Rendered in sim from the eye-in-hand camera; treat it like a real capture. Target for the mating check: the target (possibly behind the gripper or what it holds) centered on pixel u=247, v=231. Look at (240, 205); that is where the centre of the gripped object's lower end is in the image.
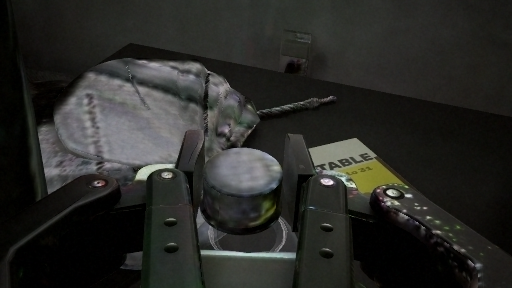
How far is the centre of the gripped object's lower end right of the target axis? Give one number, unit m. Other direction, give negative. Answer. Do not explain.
-0.0033
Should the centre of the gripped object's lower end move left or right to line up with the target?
Right
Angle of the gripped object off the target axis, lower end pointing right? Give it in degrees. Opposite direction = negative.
0
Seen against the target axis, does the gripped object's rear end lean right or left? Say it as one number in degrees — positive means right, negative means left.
0
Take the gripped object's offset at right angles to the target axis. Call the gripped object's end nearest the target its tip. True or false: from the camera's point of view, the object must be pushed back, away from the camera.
True
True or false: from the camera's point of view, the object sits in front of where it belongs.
True
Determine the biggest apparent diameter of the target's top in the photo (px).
86
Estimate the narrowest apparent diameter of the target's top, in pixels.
63
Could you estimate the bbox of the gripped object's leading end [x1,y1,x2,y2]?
[199, 179, 281, 236]
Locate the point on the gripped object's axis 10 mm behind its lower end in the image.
(241, 186)
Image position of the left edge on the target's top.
(204, 228)
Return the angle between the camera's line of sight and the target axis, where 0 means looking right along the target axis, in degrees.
45
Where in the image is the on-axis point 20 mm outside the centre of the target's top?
(249, 195)
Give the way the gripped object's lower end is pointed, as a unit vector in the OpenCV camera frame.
[-0.06, 0.82, 0.56]
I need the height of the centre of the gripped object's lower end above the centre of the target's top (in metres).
0.0199
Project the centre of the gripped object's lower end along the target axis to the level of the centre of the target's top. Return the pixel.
(238, 241)
